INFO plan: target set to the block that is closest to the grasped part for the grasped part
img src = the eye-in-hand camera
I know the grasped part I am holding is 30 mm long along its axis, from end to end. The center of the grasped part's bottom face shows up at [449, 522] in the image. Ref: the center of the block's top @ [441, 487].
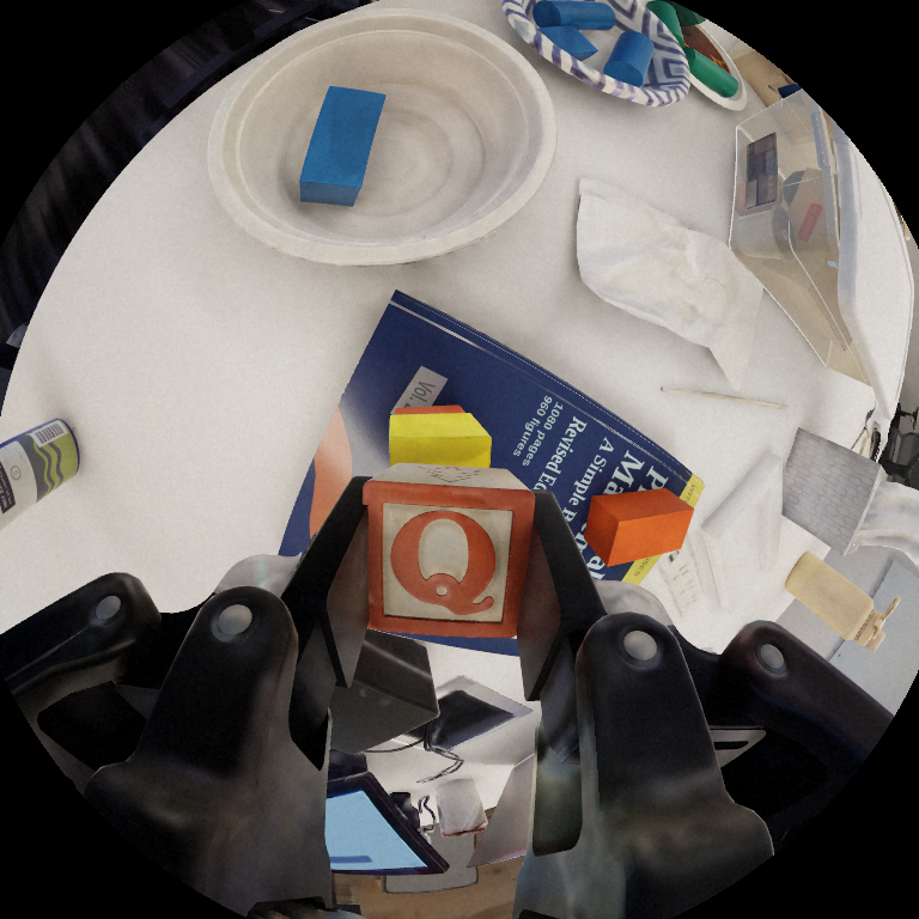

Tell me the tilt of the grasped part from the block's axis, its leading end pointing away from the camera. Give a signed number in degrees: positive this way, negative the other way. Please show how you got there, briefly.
Leading end at [449, 522]
30 mm back along its center line: [445, 566]
If it were straight, that would be at [474, 602]
The difference has a component of 36.7 px nearer to the camera
At about 3.92 px/mm, that's 36.7 / 3.92 = 9.4 mm
Its back end leans asin(9.4 / 30) = 18° that way, so its leading end points further from the camera
Answer: 18
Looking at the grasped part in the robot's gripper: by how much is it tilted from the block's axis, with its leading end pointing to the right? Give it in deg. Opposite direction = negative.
6
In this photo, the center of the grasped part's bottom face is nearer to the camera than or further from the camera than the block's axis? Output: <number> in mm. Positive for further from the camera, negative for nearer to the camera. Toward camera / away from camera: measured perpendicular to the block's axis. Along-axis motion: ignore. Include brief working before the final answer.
Leading end at [449, 522], block at [441, 487]
Gap along the axis ≈ 15.8 mm
Pushed straight on, it lands at [440, 494]
Its miss has a component of 7.0 px further from the camera
Scale that way ≈ 2.97 px/mm
Offset = 7.0 / 2.97 = 2.4 mm
Answer: 2.4
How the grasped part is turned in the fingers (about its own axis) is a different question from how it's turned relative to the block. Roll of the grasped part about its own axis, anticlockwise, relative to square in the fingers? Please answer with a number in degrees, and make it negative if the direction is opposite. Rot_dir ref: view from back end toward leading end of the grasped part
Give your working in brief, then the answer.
Across its leading end, its midline runs from [392, 518] to [506, 525]
Square in the fingers, that would run from [392, 517] to [506, 525]
So it's rolled about 1° anticlockwise
Answer: 1
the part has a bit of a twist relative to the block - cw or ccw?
cw
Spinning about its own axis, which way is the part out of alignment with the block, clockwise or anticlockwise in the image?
It's out clockwise.
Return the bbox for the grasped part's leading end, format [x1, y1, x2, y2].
[391, 461, 511, 576]
